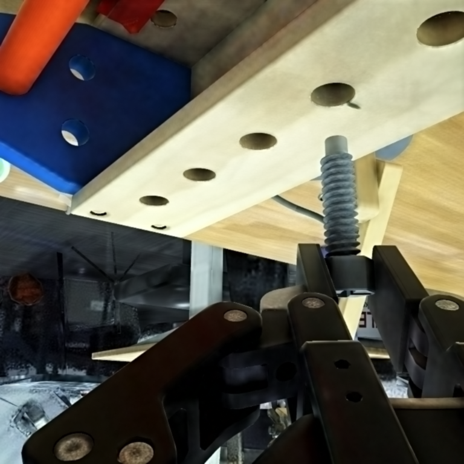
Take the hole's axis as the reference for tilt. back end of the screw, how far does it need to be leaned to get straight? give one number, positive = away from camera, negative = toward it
-4°

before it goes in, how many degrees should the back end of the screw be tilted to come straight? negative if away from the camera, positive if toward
+4°

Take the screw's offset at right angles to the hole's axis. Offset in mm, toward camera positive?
-6 mm

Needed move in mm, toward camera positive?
6 mm

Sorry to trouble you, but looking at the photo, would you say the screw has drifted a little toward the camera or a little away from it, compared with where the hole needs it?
away
